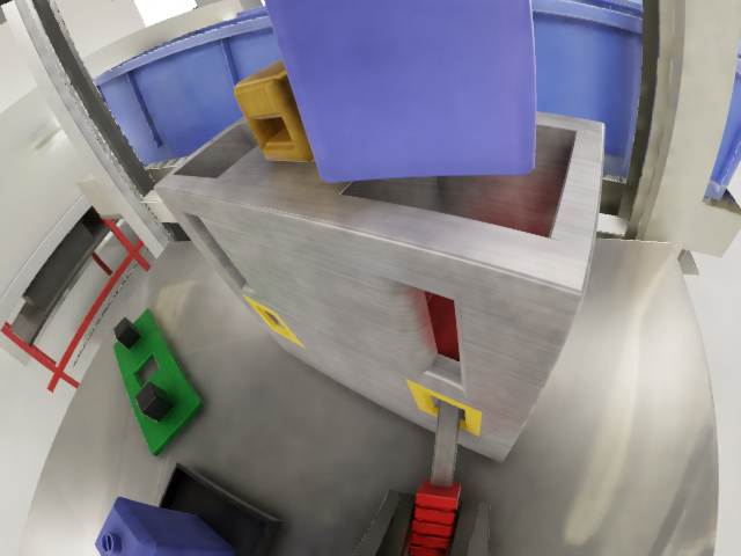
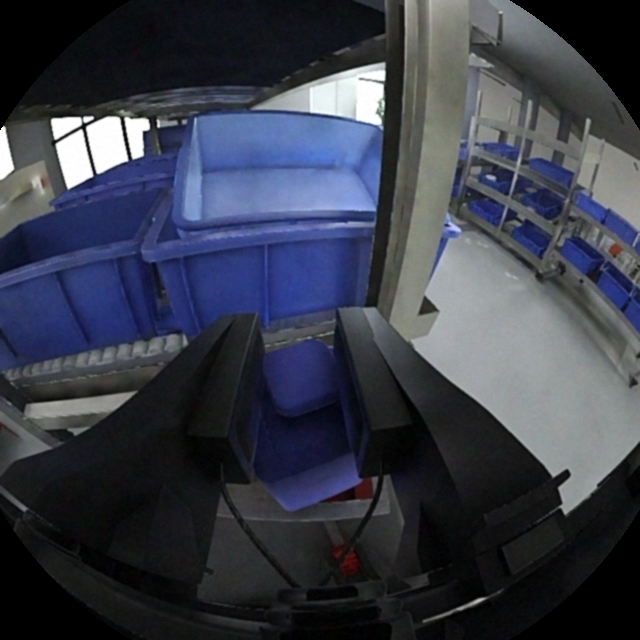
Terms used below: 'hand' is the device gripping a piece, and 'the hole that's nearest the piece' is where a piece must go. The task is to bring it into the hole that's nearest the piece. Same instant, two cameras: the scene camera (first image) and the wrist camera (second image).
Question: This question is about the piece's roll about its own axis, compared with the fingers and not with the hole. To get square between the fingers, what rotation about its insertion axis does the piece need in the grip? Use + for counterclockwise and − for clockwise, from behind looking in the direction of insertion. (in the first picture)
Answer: -20°
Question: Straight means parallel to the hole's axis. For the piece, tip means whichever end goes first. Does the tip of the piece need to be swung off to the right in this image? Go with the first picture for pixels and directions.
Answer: Yes.
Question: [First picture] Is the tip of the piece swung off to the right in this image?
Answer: No.
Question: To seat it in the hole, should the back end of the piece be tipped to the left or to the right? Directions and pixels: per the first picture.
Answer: left
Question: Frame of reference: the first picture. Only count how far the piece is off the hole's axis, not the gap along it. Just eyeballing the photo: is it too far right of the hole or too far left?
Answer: It's too far left.
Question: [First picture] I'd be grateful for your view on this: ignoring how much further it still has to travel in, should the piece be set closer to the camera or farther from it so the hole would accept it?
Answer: closer
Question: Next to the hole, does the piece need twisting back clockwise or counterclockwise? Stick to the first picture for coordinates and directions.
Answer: clockwise
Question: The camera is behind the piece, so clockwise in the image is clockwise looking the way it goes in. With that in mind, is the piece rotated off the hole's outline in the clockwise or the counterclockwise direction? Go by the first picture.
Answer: It's rotated off in the counterclockwise direction.
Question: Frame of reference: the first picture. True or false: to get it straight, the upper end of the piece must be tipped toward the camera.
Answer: True
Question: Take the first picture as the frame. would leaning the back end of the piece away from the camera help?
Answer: no
